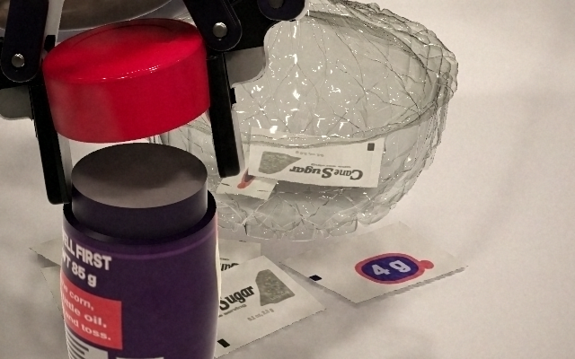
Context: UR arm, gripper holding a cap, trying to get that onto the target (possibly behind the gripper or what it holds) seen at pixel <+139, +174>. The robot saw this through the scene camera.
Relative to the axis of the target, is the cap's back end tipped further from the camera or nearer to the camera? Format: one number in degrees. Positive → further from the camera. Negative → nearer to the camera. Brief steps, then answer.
Leading end at [134, 109]
20 mm back along its center line: [121, 48]
If it were straight, that would be at [133, 50]
The difference has a component of 2.7 px further from the camera
At about 1.43 px/mm, that's 2.7 / 1.43 = 1.9 mm
Its back end leans asin(1.9 / 20) = 5° that way, so its leading end points nearer to the camera
So: 5

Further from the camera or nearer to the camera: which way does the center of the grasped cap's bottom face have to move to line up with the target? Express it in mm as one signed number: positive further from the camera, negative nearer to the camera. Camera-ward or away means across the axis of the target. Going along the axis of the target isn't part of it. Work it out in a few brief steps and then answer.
Leading end at [134, 109], target at [139, 174]
Gap along the axis ≈ 19.7 mm
Pushed straight on, it lands at [135, 165]
Its miss has a component of 9.0 px further from the camera
Scale that way ≈ 1.54 px/mm
Offset = 9.0 / 1.54 = 5.8 mm
So: -5.8

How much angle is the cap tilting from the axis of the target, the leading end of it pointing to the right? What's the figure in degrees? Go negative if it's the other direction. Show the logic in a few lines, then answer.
Leading end at [134, 109]
20 mm back along its center line: [121, 48]
If it were straight, that would be at [133, 50]
The difference has a component of 11.6 px to the left
At about 3.31 px/mm, that's 11.6 / 3.31 = 3.5 mm
Its back end leans asin(3.5 / 20) = 10° that way, so its leading end points to the right
So: 10
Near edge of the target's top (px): [139, 208]
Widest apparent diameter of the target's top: 135 px
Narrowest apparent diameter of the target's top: 64 px
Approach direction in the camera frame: [-0.02, 0.88, 0.48]
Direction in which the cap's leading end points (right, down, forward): [0.16, 0.90, 0.40]
